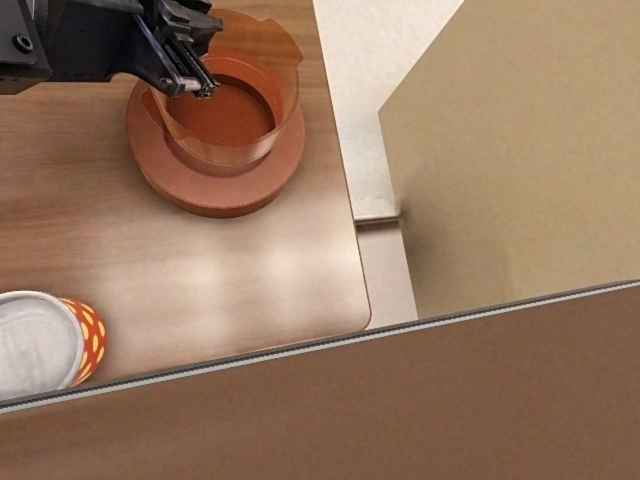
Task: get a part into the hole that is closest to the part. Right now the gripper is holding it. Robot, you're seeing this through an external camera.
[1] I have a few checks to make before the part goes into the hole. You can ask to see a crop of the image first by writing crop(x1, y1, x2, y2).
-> crop(110, 30, 340, 260)
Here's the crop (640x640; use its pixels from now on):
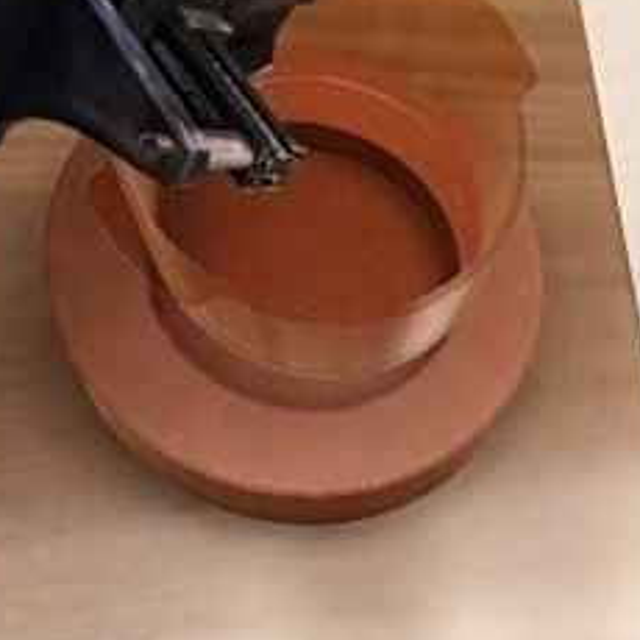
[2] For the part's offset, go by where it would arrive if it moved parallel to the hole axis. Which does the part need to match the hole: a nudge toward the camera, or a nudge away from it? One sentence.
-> It needs a nudge away from the camera.
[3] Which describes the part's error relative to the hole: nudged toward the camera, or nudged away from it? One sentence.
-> It's nudged toward the camera.
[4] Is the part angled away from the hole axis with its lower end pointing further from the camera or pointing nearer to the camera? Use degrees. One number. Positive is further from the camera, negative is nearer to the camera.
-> 1.2
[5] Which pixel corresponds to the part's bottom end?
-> [322, 222]
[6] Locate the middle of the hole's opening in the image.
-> [306, 262]
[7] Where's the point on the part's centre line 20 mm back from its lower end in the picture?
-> [323, 178]
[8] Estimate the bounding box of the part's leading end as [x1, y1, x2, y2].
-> [146, 72, 485, 379]
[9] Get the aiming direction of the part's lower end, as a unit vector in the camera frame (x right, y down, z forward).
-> [-0.25, 0.16, 0.96]
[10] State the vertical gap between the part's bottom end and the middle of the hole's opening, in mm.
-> 34.7
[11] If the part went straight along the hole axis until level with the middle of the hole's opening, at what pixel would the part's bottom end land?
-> [320, 287]
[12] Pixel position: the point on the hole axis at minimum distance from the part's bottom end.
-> [307, 194]
